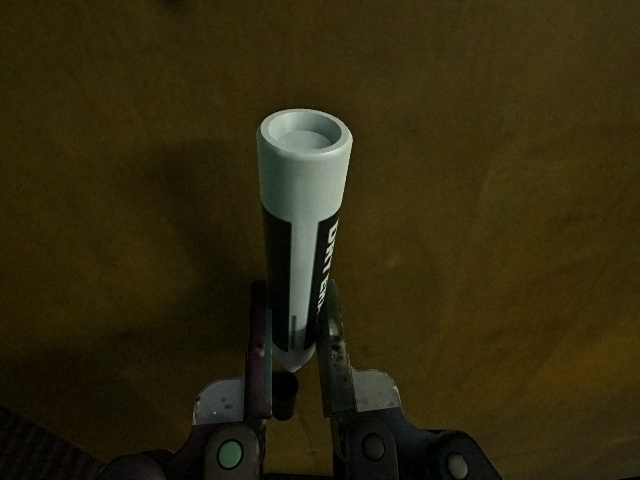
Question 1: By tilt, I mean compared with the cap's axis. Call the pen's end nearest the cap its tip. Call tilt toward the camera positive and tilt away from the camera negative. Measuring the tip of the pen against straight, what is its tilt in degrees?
-8°
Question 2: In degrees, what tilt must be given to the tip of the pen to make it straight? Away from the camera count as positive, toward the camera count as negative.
-8°
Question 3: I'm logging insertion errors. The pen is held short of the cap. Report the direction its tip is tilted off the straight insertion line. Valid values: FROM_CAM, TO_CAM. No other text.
FROM_CAM
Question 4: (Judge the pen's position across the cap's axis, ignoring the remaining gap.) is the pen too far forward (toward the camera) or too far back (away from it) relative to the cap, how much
too far forward, 1.8 mm
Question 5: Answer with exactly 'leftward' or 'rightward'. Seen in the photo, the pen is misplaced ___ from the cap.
rightward
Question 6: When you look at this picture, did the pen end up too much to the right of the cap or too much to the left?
right
